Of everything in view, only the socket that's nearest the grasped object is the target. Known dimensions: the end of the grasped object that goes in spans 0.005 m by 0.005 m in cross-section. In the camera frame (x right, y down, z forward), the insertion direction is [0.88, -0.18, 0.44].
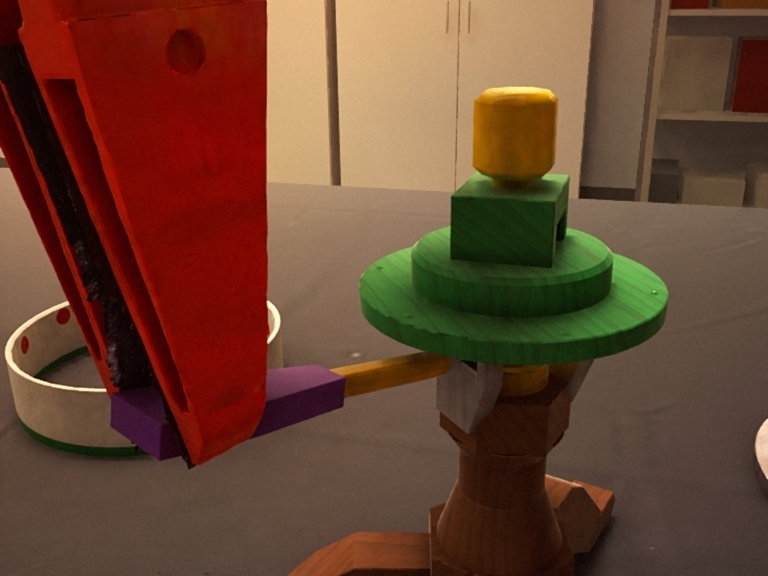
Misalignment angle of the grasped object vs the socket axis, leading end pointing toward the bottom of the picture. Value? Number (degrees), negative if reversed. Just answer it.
2

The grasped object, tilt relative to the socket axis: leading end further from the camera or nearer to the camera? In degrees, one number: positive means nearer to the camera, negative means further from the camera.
-19

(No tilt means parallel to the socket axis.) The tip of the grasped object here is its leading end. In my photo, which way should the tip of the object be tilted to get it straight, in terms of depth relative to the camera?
Toward the camera

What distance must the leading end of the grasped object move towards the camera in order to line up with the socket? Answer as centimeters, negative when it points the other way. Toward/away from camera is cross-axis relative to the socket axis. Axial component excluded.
0.04

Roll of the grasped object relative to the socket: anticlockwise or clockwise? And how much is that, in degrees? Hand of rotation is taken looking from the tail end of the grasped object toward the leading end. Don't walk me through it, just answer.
4° anticlockwise
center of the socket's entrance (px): [468, 356]
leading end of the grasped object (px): [446, 361]
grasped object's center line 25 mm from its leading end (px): [364, 378]
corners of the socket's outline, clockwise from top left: [461, 339], [476, 349], [475, 373], [460, 362]
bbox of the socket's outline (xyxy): [460, 339, 476, 373]
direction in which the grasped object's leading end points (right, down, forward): [0.71, -0.07, 0.70]
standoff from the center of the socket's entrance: 0.54 cm
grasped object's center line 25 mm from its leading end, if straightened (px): [344, 387]
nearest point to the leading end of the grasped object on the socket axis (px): [447, 361]
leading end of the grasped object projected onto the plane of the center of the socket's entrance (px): [467, 355]
